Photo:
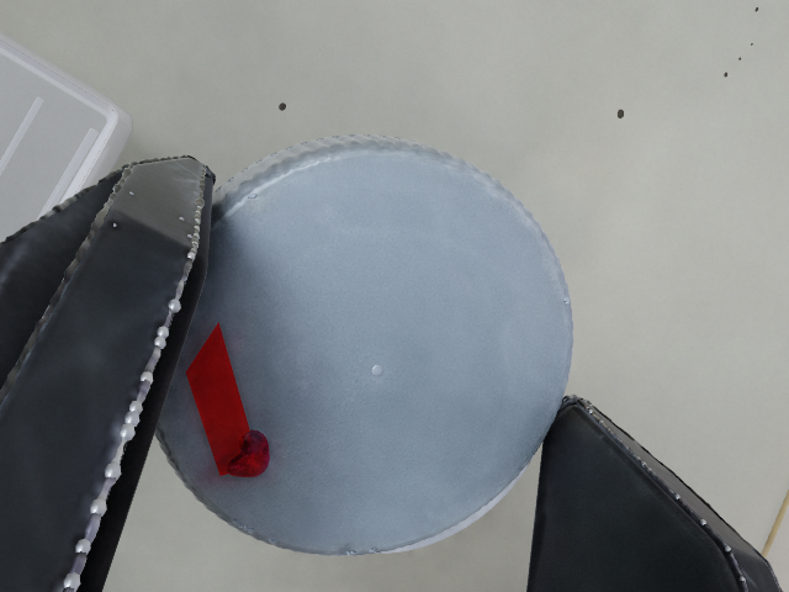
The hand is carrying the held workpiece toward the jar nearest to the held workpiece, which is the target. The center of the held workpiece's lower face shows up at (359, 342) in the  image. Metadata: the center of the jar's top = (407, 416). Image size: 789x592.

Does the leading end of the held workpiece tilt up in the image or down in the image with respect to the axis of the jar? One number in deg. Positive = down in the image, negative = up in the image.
0
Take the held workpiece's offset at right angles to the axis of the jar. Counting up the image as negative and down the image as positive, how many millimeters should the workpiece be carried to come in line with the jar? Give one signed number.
+12.8 mm
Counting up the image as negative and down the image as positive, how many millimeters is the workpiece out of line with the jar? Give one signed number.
-12.8 mm
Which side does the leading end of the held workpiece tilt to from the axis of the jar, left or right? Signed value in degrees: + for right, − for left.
0
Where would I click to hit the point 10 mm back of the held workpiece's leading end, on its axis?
(378, 371)
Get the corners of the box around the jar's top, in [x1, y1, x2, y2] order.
[244, 262, 553, 556]
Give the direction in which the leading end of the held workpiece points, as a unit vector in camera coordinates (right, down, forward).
[-0.26, -0.27, 0.93]
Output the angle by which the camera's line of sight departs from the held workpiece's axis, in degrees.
23°
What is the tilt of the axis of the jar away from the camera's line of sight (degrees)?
29°
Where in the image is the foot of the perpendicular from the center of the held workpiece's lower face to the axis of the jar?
(416, 429)
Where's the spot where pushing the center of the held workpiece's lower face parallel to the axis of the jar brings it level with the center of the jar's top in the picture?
(352, 332)
